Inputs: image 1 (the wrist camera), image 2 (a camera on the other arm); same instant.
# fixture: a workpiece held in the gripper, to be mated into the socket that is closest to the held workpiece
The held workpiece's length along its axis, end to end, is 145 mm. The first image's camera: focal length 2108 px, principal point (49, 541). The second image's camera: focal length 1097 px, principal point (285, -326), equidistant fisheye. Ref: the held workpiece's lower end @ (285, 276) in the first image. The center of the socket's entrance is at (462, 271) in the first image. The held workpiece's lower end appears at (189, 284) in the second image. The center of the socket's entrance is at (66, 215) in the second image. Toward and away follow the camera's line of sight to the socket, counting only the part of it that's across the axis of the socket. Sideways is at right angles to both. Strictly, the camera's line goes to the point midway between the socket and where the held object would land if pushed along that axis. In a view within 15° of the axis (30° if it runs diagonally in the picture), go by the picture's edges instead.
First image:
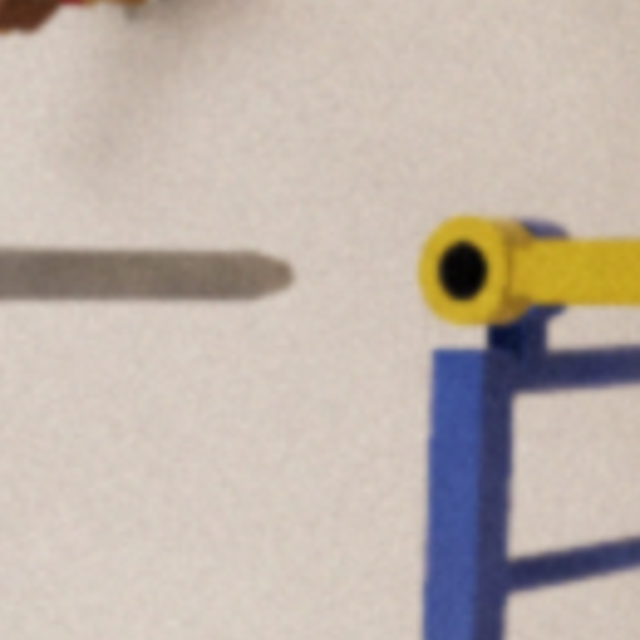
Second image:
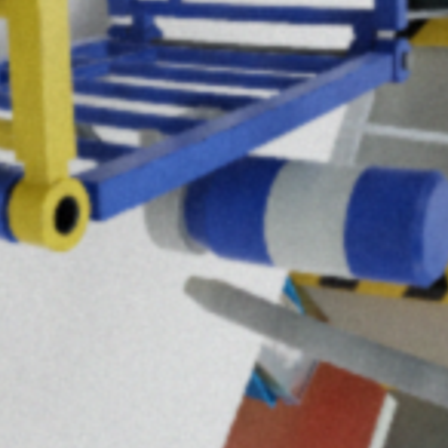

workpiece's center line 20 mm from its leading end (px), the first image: (148, 275)
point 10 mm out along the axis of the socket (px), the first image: (416, 271)
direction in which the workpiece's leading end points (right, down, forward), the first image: [0.86, -0.06, 0.51]
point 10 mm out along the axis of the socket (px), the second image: (112, 224)
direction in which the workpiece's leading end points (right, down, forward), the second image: [-0.87, -0.14, 0.47]
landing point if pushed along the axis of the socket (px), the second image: (72, 259)
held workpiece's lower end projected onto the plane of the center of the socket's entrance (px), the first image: (404, 275)
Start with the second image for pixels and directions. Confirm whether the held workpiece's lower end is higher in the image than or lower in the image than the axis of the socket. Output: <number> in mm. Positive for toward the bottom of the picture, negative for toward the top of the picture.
+7.9
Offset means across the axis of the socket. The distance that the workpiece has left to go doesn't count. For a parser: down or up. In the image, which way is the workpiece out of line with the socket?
down
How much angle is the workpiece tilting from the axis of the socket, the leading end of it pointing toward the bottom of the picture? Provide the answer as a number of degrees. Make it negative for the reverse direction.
-13
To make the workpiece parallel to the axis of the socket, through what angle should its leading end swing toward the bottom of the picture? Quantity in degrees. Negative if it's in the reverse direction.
+13
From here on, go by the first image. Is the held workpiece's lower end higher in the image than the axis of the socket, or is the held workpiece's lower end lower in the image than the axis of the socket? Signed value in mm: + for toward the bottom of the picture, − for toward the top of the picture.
+0.4
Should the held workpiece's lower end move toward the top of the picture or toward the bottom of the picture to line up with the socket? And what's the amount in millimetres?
0.4 mm up
